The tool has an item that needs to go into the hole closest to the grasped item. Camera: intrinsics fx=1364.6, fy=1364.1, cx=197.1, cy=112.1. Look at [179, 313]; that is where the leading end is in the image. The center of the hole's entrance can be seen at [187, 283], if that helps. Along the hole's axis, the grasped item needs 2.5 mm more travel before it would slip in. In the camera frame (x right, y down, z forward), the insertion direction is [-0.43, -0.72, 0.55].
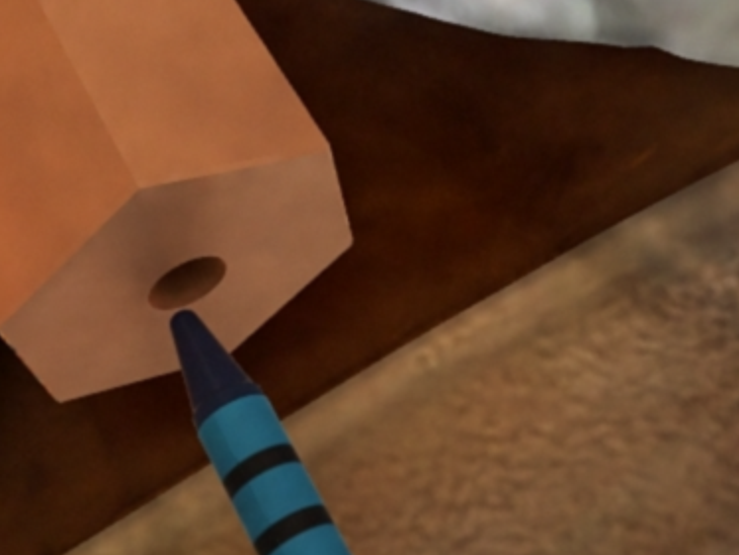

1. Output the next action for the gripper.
Shift the item 2 mm to the right. Then guide it straight in.
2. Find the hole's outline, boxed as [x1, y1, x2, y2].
[148, 256, 226, 309]
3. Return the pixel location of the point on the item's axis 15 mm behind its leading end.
[244, 439]
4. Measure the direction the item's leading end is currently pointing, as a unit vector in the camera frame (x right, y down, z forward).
[-0.43, -0.73, 0.53]
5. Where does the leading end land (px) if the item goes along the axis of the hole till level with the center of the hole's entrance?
[169, 294]
